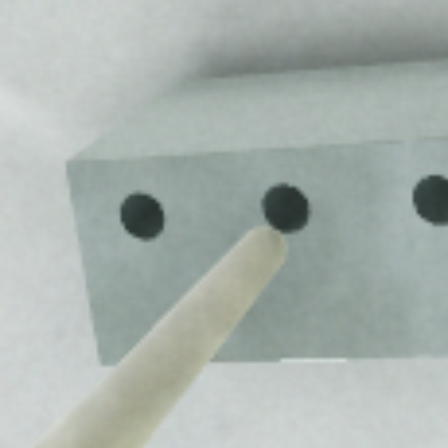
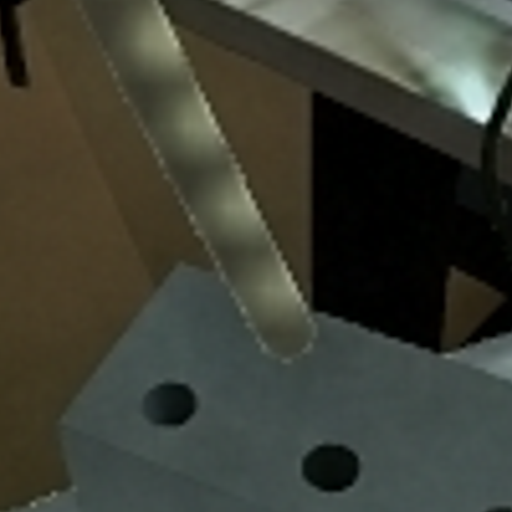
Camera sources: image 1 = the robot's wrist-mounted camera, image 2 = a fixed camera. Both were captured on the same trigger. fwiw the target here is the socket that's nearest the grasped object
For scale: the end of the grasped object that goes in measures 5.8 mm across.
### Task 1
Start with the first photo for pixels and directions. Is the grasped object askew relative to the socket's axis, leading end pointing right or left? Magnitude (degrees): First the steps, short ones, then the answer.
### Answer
Leading end at (265, 248)
50 mm back along its center line: (216, 300)
If it were straight, that would be at (116, 398)
The difference has a component of 92.9 px right
At about 8.87 px/mm, that's 92.9 / 8.87 = 10.5 mm
Its back end leans asin(10.5 / 50) = 12° that way, so its leading end points left
=> left, 12°
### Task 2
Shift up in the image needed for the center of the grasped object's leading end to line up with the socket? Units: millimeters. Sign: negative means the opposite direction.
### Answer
-1.7
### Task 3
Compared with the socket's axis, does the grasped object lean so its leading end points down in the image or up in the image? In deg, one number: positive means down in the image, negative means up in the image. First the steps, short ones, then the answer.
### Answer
Leading end at (265, 248)
50 mm back along its center line: (216, 300)
If it were straight, that would be at (116, 398)
The difference has a component of 104.0 px up in the image
At about 9.0 px/mm, that's 104.0 / 9.0 = 11.6 mm
Its back end leans asin(11.6 / 50) = 13° that way, so its leading end points down in the image
=> 13
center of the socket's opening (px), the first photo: (285, 208)
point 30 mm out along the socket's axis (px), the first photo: (211, 282)
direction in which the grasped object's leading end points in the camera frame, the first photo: [0.17, 0.11, 0.98]
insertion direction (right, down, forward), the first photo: [0.39, -0.12, 0.92]
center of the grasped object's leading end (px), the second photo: (292, 343)
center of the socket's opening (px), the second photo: (331, 467)
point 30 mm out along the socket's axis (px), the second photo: (333, 283)
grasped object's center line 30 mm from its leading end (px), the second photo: (185, 138)
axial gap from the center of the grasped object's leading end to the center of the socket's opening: 20.3 mm
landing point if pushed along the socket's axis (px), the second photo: (295, 461)
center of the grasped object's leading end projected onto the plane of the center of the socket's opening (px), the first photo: (313, 200)
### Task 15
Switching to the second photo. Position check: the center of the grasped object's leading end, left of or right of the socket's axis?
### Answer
left
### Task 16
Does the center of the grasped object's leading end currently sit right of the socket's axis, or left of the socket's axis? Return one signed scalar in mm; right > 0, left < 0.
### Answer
-4.1
